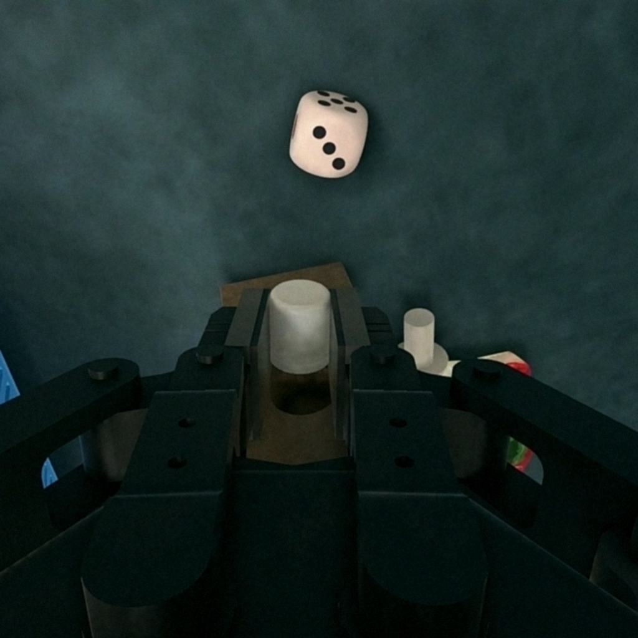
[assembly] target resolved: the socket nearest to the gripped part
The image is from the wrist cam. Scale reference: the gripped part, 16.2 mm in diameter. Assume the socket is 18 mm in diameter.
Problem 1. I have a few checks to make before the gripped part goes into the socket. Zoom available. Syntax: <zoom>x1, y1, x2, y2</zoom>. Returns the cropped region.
<zoom>170, 250, 390, 470</zoom>
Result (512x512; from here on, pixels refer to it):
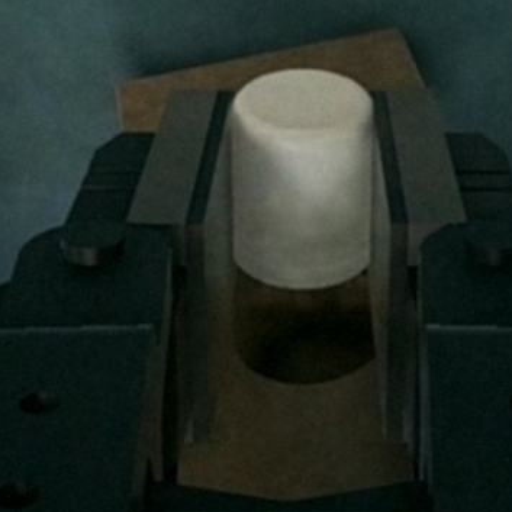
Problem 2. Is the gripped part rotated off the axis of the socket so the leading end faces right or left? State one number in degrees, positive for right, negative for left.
-7
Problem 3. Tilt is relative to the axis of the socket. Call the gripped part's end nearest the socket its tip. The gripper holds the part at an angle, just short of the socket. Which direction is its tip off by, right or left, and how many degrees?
Left, 7 degrees
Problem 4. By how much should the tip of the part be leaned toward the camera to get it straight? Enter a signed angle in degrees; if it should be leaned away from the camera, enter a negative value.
-5°
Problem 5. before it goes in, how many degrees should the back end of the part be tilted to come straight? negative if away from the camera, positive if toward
+5°
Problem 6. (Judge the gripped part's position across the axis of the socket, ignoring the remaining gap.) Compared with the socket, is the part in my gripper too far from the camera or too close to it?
It's too far from the camera.
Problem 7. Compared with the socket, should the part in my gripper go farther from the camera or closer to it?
It should go closer to the camera.
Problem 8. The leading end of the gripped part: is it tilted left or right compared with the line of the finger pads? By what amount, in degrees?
0°
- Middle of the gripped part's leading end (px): (303, 244)
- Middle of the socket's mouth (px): (311, 322)
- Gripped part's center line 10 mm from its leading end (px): (303, 169)
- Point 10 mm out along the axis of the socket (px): (300, 256)
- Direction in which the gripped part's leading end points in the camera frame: [-0.02, 0.83, 0.55]
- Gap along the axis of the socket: 5.8 mm
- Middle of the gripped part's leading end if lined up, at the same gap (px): (305, 285)
